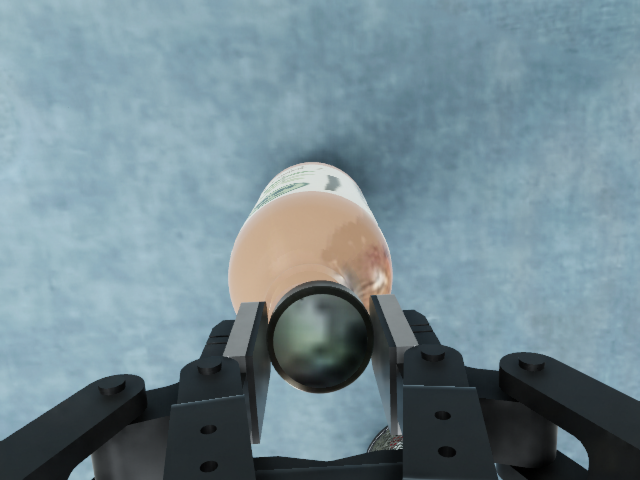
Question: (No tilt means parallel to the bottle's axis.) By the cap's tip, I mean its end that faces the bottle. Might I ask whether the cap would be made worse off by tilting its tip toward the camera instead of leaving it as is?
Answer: No
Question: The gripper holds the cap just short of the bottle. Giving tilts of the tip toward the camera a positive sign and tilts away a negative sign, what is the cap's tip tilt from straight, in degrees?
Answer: -11°
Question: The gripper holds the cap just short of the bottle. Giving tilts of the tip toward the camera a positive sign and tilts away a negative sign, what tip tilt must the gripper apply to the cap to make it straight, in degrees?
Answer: +11°
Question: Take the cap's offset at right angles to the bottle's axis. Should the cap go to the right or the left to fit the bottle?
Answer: It should go to the left.
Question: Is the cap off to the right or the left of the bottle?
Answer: It's off to the right.
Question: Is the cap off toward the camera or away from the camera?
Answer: toward the camera
